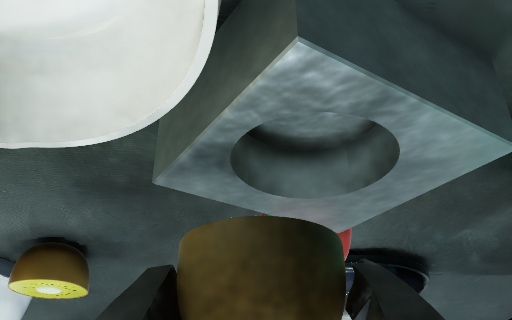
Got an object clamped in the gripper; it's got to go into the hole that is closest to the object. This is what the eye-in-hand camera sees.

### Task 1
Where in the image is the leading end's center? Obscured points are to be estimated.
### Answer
(259, 246)
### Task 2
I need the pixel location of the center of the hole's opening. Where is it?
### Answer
(312, 161)
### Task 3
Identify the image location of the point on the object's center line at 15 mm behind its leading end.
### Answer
(260, 299)
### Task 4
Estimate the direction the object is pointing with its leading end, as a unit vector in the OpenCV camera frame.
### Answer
[-0.02, -0.86, 0.52]
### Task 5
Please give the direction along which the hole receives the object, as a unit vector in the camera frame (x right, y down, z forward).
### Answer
[0.00, -0.86, 0.51]
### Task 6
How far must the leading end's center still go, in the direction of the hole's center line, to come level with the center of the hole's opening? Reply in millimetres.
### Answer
27 mm
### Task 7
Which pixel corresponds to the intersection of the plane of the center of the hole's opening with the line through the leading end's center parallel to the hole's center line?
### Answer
(258, 165)
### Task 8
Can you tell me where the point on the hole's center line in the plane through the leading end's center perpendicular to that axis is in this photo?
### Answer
(318, 243)
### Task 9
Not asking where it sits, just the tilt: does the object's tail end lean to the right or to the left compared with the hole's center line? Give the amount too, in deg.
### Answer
Right, 0.7°
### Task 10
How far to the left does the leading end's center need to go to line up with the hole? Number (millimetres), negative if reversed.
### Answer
-17
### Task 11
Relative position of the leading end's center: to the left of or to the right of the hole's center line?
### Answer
Left
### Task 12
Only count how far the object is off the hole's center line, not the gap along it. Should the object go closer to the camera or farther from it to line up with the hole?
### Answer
Closer
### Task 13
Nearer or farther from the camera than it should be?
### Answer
farther
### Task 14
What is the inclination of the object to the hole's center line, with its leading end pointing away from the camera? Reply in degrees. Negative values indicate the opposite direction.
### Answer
0.5
